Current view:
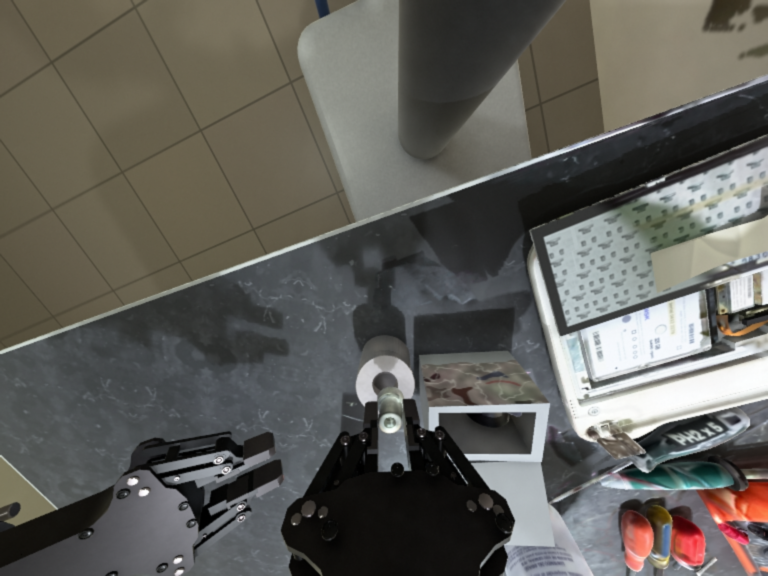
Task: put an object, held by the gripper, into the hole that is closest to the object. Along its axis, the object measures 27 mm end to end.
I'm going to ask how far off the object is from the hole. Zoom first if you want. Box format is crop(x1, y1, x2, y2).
crop(350, 350, 450, 450)
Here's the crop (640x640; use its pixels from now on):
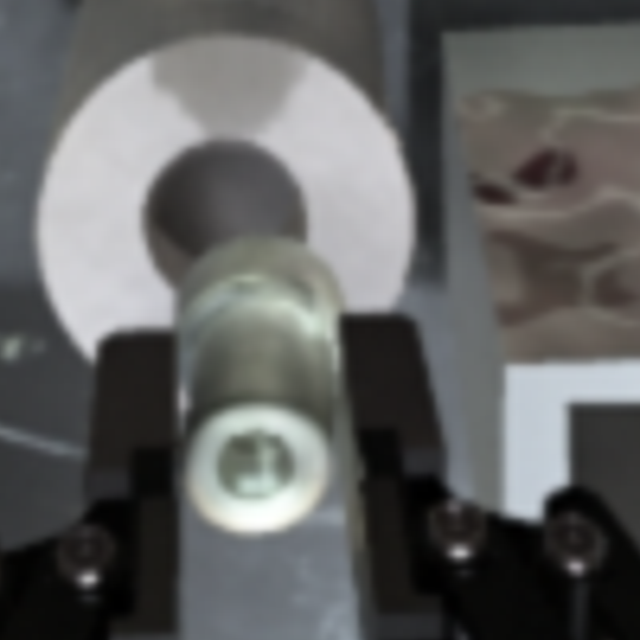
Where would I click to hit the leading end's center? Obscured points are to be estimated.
(260, 311)
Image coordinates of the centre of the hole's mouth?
(226, 224)
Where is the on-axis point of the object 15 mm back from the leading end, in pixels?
(269, 400)
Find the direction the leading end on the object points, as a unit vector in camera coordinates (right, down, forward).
[-0.04, -0.21, 0.98]
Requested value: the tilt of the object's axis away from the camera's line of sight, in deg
36
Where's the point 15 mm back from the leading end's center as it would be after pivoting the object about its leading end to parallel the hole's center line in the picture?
(269, 370)
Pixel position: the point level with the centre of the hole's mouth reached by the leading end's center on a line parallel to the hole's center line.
(248, 244)
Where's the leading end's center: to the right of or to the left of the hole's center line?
right
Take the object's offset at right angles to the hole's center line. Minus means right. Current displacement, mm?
-2.5 mm
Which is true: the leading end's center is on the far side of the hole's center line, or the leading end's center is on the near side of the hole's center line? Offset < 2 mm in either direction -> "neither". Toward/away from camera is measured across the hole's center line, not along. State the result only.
far side
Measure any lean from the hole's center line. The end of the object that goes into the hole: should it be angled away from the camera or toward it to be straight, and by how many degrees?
Away from the camera, 13°
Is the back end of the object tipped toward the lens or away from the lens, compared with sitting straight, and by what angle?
Away from the lens, 13°
